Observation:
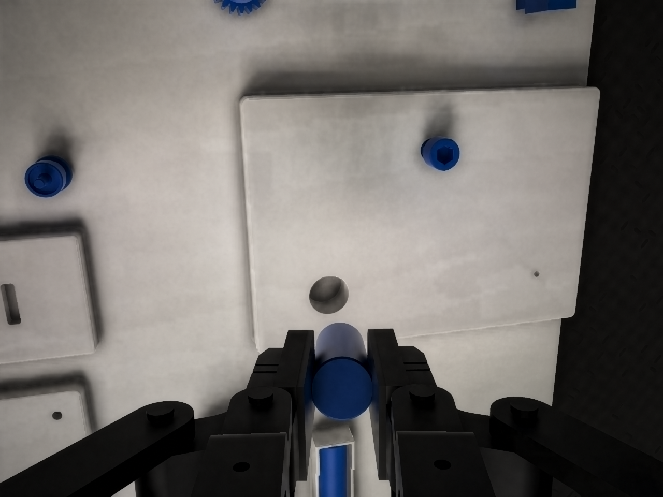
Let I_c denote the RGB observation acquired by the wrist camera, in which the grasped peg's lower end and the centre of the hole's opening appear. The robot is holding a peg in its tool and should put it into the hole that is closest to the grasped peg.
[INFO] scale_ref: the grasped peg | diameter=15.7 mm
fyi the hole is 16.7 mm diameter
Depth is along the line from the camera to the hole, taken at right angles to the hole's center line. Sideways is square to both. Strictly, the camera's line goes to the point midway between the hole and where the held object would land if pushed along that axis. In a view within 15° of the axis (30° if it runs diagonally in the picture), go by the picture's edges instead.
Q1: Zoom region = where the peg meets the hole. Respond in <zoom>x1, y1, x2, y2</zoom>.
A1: <zoom>180, 167, 510, 497</zoom>
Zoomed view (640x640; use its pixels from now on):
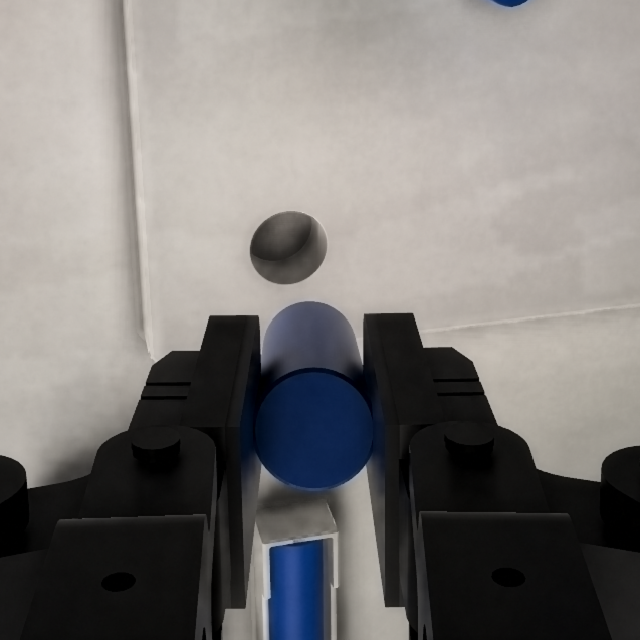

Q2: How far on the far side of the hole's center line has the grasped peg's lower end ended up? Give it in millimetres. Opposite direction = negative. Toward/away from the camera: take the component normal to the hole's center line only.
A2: -7

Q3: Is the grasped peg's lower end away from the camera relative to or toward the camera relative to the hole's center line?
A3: Toward

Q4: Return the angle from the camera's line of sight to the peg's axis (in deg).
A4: 12 degrees

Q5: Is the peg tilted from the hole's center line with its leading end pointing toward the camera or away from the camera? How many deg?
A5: Away, 19 degrees

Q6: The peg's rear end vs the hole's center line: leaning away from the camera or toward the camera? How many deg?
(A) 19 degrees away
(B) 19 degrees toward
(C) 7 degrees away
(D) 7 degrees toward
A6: B

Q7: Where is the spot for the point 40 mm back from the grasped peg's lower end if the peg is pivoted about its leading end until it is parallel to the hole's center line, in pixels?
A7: x=378, y=478

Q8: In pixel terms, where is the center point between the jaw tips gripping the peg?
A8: x=312, y=401

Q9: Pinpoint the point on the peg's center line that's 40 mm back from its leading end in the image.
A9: x=313, y=411

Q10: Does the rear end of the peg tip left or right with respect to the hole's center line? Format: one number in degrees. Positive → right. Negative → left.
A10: -5

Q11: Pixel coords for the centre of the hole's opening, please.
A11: x=289, y=248

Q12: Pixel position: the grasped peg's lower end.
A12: x=309, y=347

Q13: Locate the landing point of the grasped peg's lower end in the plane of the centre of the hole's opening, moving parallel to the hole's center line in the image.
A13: x=250, y=234
